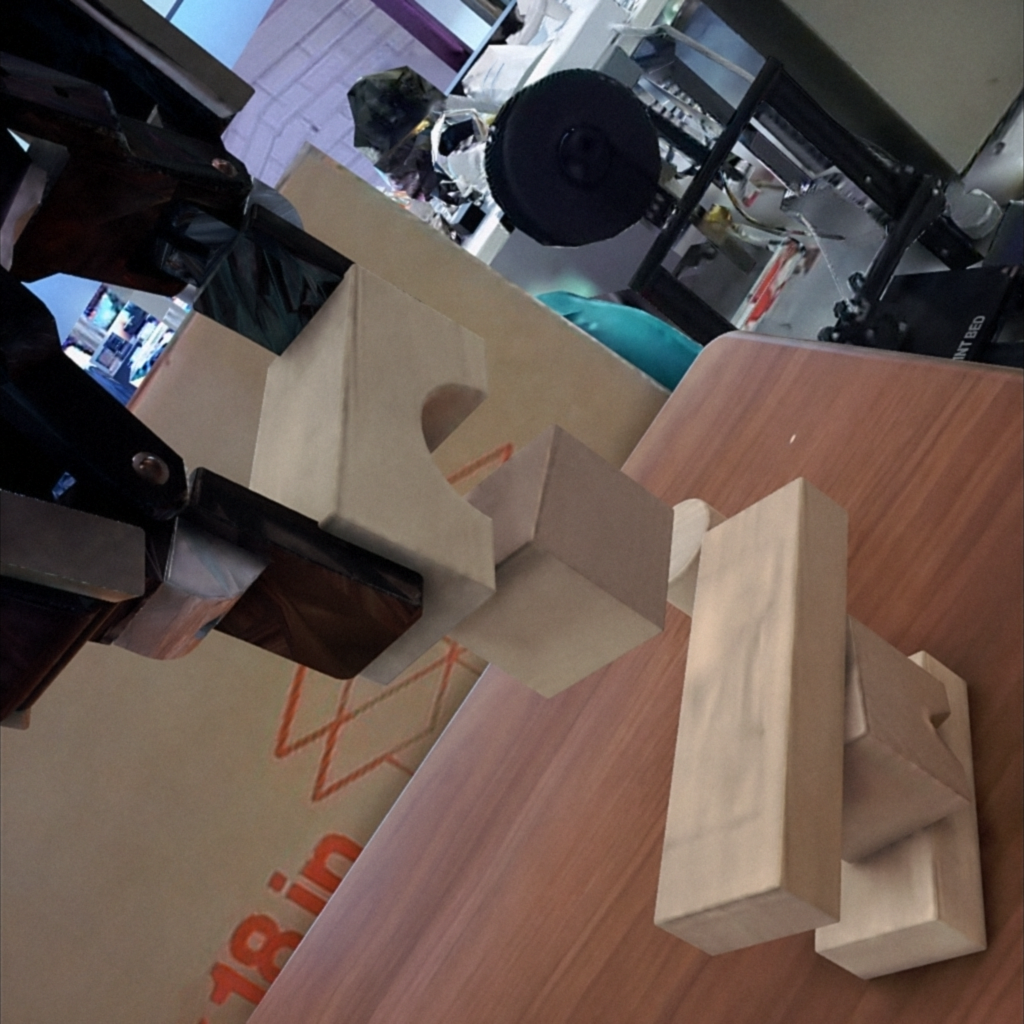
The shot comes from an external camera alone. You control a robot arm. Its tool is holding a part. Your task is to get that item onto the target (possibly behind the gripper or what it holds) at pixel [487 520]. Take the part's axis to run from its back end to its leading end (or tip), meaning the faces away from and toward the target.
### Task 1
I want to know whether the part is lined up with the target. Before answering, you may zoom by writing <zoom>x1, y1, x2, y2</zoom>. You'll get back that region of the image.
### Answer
<zoom>280, 260, 750, 730</zoom>
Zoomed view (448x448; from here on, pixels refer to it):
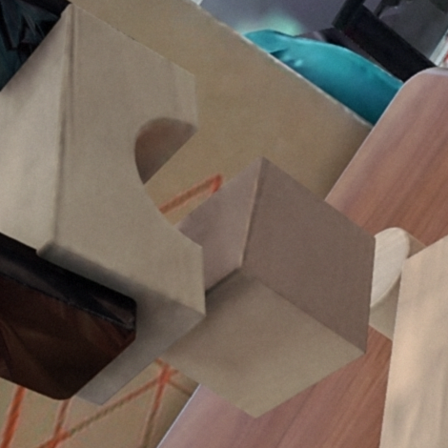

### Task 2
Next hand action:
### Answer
Swing the part's back end 6° toward the top of the picture and 7° further from the camera, pivoting on its leading end. Turn it 7° clockwise, as seen from its back end. Shift the part 2.1 mm toward the top of the picture and 2.7 mm nearer to the camera. Then guide it straight on.

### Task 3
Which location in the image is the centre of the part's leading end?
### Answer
[152, 232]

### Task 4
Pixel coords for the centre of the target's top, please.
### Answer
[197, 248]

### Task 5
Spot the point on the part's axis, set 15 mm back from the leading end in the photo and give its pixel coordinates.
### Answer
[82, 196]

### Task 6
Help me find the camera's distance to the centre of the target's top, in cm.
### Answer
21.1 cm

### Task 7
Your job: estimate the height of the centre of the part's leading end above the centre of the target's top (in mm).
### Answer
7.9

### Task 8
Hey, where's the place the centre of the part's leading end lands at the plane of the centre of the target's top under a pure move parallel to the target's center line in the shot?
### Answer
[186, 254]

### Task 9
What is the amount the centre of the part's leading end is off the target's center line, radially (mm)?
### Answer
3.4
